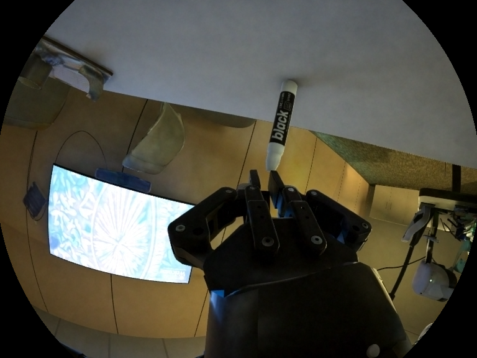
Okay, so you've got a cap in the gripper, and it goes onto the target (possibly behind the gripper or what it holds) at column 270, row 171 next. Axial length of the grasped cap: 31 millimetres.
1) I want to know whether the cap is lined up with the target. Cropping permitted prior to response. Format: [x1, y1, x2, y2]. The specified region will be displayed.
[200, 100, 300, 200]
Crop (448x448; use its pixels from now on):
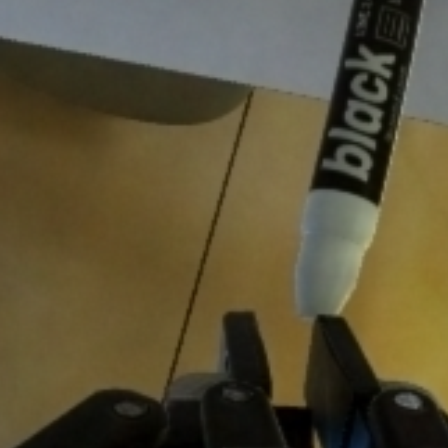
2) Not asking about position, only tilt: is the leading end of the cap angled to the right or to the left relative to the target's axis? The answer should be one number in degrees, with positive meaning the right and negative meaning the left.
-12
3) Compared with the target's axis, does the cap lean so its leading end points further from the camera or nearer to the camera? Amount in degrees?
2° nearer
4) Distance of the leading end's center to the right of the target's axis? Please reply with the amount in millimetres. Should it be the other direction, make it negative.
-2.7
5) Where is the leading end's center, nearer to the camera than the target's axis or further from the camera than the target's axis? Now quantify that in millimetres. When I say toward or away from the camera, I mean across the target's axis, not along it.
Hard to tell from this view: somewhere between 8.0 mm nearer and 12.0 mm further. A closer look or another angle would help.
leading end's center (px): (279, 405)
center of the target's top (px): (314, 320)
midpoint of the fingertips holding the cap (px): (279, 349)
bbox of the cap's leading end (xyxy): [244, 403, 313, 408]
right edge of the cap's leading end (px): (313, 407)
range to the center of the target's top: 17.0 cm
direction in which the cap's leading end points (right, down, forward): [0.06, -1.00, 0.04]
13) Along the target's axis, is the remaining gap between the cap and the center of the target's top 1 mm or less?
no
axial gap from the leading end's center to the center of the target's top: 20.7 mm
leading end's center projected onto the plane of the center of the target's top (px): (303, 316)
